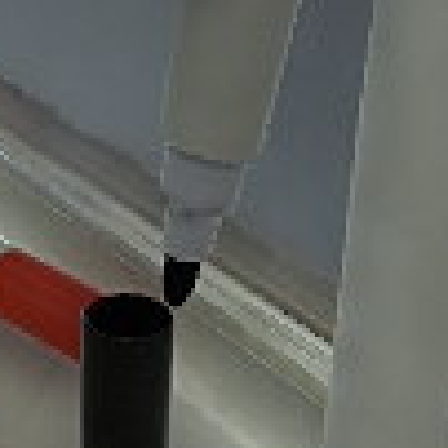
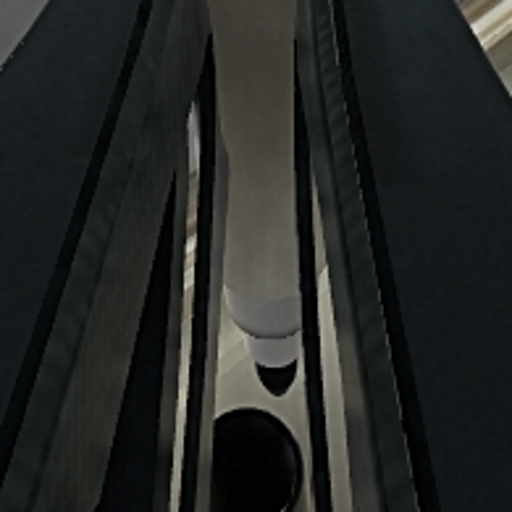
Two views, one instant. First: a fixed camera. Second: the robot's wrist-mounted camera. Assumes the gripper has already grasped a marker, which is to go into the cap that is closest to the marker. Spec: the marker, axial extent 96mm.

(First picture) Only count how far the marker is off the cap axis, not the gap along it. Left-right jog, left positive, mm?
5 mm
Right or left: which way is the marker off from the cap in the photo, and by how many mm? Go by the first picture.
Right, 5 mm
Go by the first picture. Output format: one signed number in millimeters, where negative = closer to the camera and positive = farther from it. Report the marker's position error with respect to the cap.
-3
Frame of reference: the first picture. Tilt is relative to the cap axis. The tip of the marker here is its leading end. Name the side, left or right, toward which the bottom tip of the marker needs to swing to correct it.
right
